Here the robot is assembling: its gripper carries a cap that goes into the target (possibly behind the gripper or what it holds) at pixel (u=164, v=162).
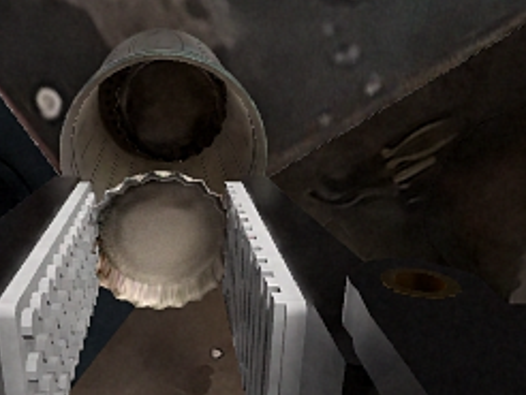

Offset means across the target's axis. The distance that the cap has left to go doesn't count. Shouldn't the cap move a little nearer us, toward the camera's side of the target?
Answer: Yes

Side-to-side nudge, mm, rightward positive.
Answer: 0.8 mm

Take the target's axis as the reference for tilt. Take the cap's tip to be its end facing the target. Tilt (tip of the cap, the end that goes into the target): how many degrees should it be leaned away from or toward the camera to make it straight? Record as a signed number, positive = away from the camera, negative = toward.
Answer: 5°

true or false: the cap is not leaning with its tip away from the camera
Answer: true

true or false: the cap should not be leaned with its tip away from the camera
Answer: false
